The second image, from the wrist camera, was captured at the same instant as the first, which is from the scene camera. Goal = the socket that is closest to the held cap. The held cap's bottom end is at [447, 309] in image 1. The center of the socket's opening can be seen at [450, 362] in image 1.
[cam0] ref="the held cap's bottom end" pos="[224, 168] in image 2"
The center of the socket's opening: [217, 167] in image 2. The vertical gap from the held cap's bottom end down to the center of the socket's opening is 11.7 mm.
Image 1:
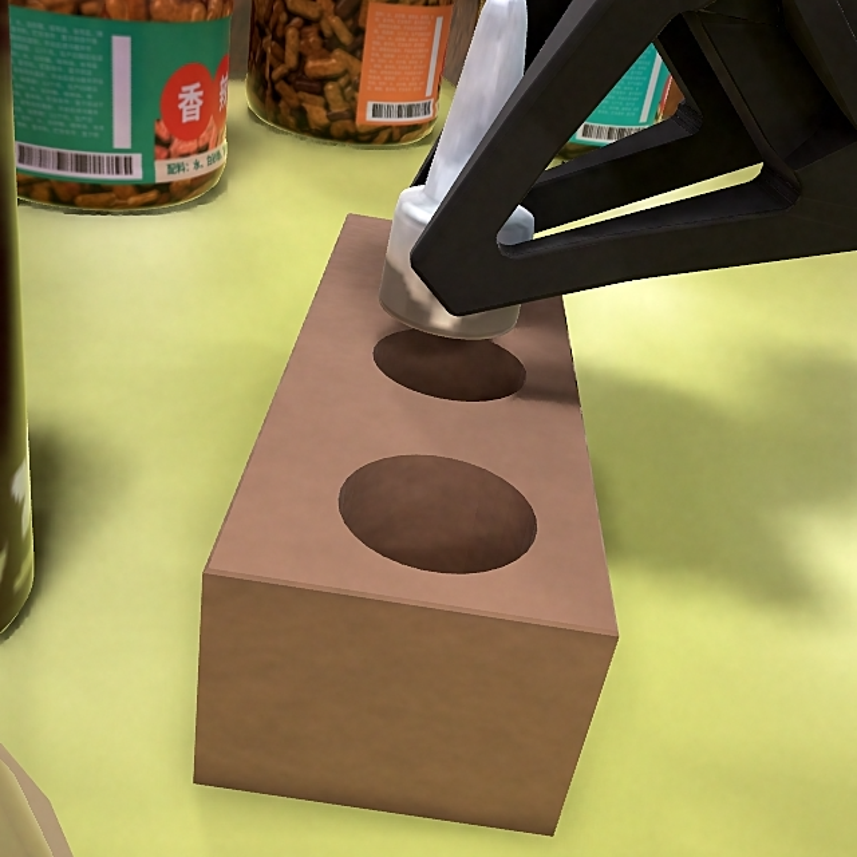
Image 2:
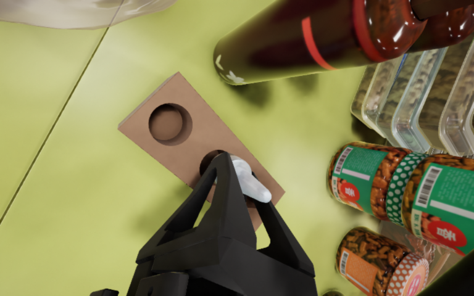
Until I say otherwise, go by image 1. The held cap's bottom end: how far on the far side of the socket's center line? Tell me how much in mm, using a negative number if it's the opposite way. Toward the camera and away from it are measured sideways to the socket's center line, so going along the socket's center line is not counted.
-0.6

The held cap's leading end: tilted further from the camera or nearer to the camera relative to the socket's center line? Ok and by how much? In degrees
1 degree nearer

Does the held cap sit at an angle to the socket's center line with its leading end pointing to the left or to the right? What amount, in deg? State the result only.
1 degree left

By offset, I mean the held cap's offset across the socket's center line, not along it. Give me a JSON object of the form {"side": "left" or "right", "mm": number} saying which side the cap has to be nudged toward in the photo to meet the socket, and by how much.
{"side": "right", "mm": 2.4}

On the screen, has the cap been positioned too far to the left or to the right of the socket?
It has been positioned too far to the left.

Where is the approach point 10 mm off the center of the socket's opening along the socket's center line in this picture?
[458, 318]

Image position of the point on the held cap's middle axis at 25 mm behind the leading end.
[471, 187]

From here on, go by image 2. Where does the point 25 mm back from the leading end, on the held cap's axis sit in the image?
[239, 179]

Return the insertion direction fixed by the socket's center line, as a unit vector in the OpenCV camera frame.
[-0.48, -0.18, 0.86]

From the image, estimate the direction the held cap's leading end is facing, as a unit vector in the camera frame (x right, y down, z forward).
[-0.47, -0.20, 0.86]

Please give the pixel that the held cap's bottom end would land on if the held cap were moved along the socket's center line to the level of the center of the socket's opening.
[218, 165]

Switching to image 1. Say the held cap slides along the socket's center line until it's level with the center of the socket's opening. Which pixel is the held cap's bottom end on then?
[438, 362]

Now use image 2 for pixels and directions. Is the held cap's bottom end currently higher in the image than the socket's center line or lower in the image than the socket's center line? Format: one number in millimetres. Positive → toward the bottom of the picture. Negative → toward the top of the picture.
-2.0

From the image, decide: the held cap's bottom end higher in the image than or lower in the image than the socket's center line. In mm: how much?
2.0 mm higher
